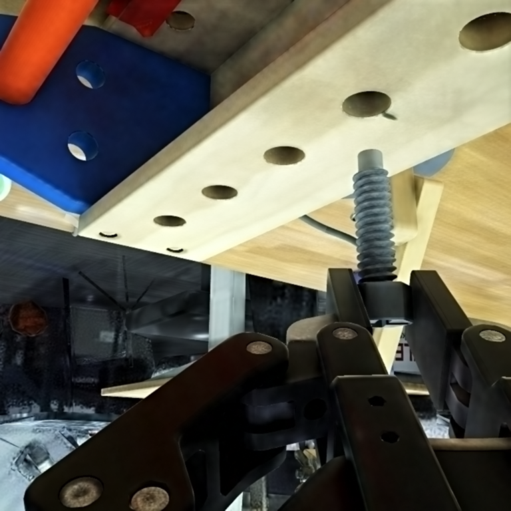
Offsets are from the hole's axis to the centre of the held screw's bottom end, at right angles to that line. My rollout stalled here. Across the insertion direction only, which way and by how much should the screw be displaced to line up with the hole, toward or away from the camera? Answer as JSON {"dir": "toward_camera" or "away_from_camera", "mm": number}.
{"dir": "toward_camera", "mm": 5.9}
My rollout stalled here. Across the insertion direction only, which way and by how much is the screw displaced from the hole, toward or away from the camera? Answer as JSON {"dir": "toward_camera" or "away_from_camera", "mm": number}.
{"dir": "away_from_camera", "mm": 5.9}
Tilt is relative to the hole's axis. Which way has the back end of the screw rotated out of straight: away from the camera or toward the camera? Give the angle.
Away from the camera, 4°
